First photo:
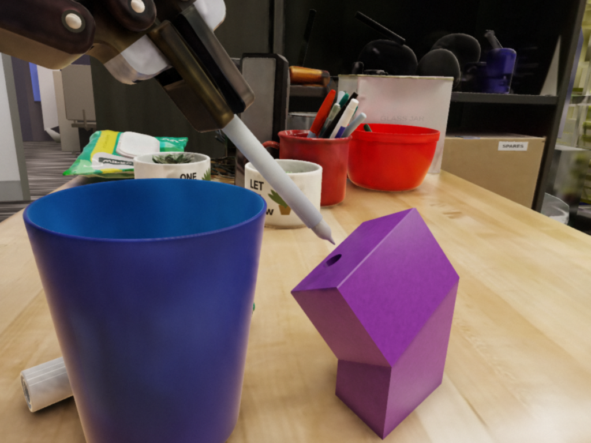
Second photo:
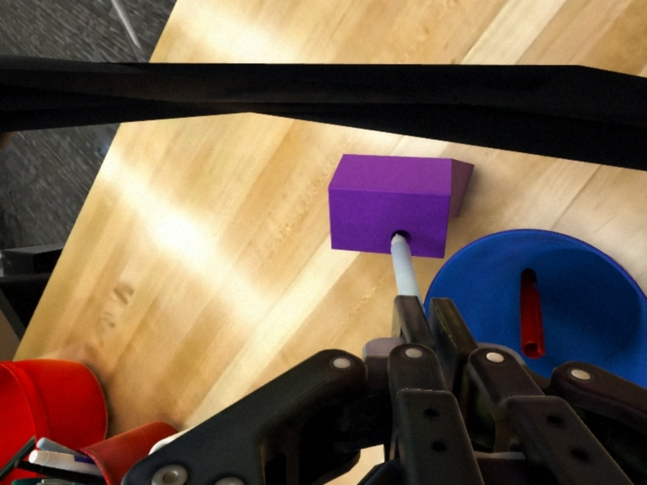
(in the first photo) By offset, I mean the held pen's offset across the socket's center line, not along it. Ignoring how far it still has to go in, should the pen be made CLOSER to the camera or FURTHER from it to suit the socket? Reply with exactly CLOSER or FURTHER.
FURTHER

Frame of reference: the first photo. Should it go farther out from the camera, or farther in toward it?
Farther out from the camera, 5 mm.

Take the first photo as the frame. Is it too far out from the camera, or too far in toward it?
Too far in toward the camera, 5 mm.

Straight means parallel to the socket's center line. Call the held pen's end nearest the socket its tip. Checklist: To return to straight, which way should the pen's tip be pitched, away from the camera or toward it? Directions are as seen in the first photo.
The tip should be pitched 10° toward the camera.

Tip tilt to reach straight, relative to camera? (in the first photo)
10° toward the camera.

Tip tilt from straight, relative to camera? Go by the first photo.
10° away from the camera.

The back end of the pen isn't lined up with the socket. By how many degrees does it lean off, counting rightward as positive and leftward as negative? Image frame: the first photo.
-6°

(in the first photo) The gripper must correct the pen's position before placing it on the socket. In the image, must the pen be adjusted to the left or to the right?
To the left

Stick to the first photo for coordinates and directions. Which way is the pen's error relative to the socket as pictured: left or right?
Right

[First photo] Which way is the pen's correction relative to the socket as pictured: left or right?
Left
